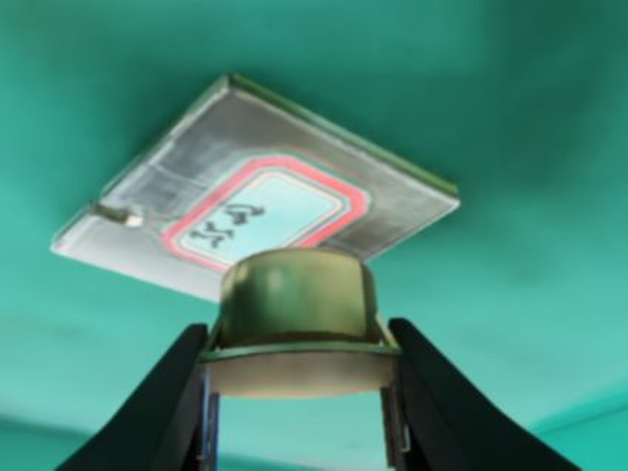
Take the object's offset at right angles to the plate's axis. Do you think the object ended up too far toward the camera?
Yes
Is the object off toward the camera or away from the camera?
toward the camera
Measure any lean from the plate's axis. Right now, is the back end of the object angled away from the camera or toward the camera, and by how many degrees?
Away from the camera, 5 degrees
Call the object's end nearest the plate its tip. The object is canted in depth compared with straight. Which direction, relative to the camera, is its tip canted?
Toward the camera
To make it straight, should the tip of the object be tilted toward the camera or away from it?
The tip should be tilted 5° away from the camera.
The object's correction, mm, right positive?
-8.9 mm
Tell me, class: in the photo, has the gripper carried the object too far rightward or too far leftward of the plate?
It has carried it too far rightward.
